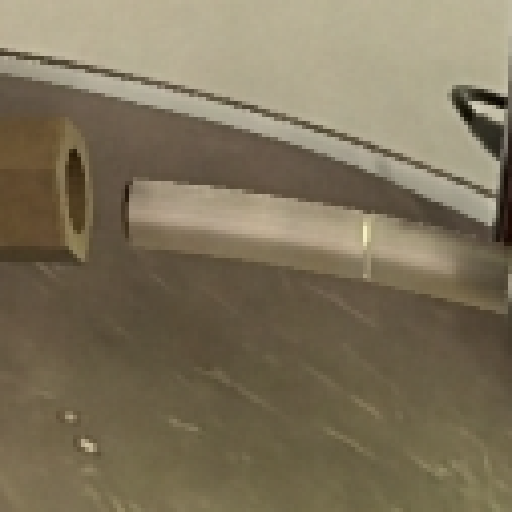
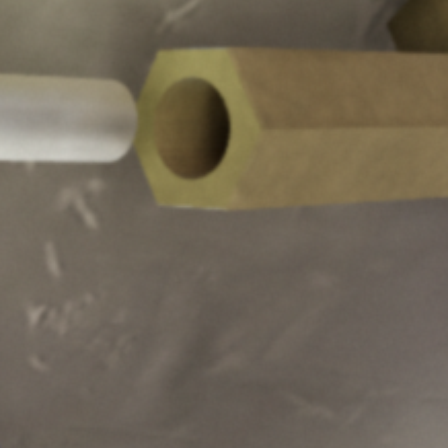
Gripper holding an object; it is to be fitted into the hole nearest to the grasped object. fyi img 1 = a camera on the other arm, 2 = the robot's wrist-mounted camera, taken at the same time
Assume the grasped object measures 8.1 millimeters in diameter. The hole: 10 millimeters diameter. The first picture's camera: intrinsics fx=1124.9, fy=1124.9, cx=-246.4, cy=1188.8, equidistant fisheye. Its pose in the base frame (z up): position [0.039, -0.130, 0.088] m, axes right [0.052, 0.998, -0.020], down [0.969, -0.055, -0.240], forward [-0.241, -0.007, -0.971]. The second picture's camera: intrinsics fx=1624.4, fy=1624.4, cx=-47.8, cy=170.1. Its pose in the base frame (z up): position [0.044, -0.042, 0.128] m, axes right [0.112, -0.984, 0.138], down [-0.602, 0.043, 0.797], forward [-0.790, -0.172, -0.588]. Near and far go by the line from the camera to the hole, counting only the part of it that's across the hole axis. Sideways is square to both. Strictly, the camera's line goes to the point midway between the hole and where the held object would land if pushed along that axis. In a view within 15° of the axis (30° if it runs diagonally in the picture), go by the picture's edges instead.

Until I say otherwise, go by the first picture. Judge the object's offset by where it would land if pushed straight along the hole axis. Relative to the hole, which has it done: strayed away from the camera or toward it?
away

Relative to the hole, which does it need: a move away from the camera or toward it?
toward

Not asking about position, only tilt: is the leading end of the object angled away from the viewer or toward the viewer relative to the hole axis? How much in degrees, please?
0.8 deg toward

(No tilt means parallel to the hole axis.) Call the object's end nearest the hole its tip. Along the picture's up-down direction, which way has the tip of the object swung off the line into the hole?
Upward

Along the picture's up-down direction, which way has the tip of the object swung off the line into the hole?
Upward

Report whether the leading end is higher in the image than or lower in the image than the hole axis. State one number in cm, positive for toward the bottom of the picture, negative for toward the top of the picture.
0.2

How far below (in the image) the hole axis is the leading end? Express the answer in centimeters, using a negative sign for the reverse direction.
0.2
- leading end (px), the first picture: (127, 212)
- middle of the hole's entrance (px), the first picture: (76, 191)
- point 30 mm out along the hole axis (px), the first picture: (372, 220)
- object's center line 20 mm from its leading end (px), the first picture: (315, 237)
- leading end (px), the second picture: (114, 120)
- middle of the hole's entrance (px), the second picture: (190, 128)
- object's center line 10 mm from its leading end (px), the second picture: (36, 118)
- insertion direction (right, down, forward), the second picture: [0.78, -0.03, 0.63]
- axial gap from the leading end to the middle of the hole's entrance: 0.4 cm
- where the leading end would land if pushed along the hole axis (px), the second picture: (144, 120)
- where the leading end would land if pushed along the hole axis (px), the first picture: (88, 210)
